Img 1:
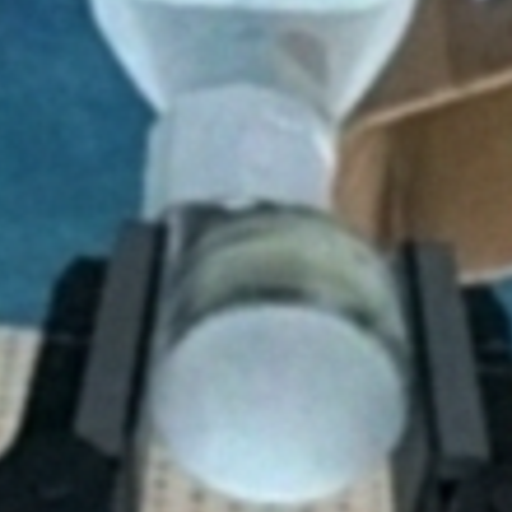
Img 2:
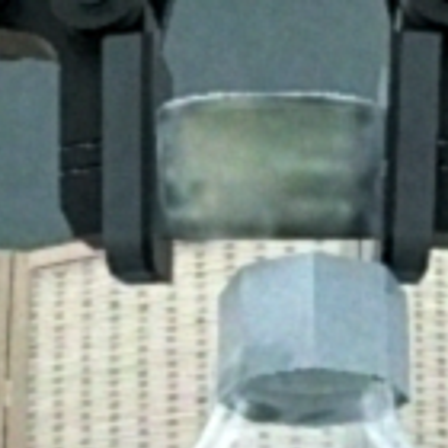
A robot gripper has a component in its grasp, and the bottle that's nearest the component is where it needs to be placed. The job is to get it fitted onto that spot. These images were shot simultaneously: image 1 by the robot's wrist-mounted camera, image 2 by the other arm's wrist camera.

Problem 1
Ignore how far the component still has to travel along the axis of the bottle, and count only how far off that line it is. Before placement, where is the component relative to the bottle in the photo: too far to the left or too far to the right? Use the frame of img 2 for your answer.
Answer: It's too far to the left.

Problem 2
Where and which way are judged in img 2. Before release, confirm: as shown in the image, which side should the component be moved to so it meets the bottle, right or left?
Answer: Right

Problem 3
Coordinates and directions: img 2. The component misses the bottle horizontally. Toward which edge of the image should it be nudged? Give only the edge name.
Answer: right

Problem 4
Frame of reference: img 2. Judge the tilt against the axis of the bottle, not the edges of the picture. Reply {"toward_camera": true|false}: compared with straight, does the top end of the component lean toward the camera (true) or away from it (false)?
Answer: {"toward_camera": true}

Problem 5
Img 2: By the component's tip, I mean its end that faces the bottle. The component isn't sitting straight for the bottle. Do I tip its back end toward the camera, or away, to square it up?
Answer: Away

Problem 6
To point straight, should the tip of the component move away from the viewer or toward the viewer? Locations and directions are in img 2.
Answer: toward
